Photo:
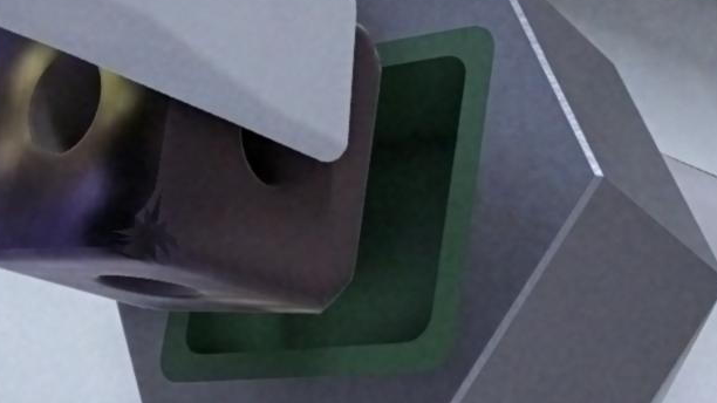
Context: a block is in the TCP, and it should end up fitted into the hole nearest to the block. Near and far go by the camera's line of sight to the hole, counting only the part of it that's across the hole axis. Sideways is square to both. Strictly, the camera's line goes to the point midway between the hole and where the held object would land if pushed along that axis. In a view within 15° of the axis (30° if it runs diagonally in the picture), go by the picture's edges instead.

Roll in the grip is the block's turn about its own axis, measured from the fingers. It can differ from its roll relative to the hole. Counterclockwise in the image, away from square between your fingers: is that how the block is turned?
No

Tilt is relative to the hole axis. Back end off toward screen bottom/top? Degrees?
Toward screen bottom, 9°

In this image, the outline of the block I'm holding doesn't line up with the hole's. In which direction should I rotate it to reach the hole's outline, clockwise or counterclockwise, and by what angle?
Counterclockwise, 5°.

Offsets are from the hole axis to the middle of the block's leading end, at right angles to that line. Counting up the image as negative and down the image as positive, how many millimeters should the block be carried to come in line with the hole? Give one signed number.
-1 mm
